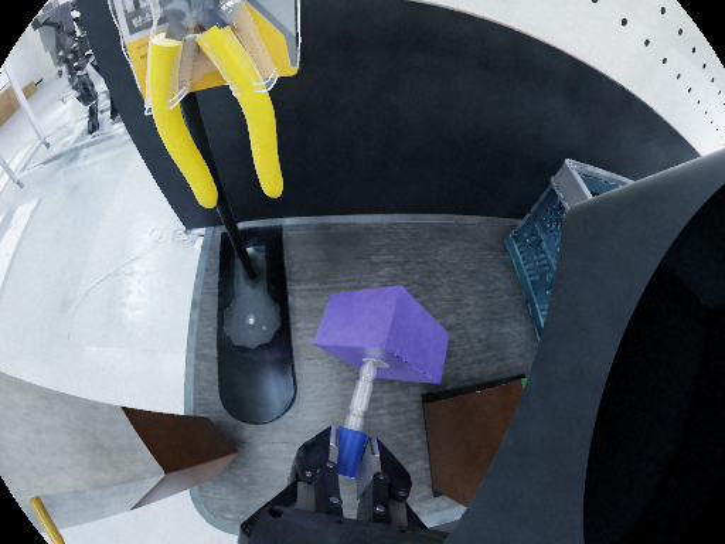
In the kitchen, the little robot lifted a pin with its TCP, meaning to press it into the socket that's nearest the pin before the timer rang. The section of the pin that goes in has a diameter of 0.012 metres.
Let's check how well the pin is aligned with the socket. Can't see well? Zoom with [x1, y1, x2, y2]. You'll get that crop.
[300, 310, 450, 460]
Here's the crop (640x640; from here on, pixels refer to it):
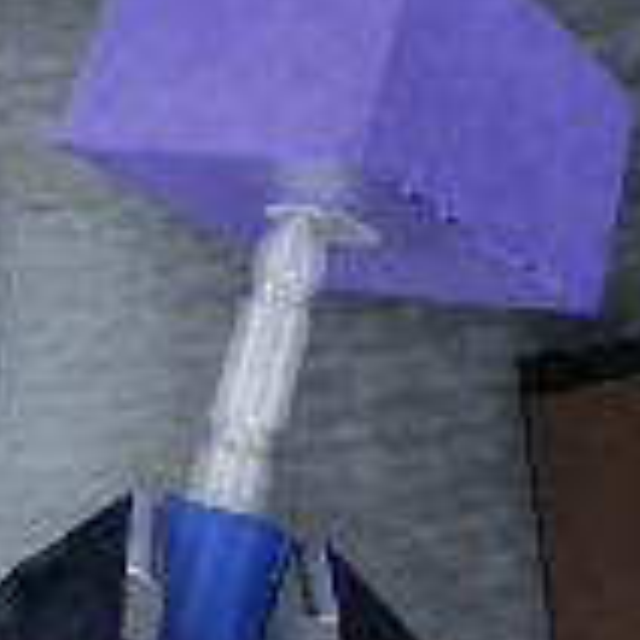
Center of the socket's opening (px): [321, 224]
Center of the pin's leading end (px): [301, 217]
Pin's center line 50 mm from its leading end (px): [228, 491]
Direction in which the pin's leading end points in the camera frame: [0.24, -0.76, 0.60]
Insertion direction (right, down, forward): [0.27, -0.83, 0.49]
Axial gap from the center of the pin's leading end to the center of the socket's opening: 0.8 mm
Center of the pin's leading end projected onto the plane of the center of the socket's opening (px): [302, 212]
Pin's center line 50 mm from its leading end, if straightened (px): [220, 491]
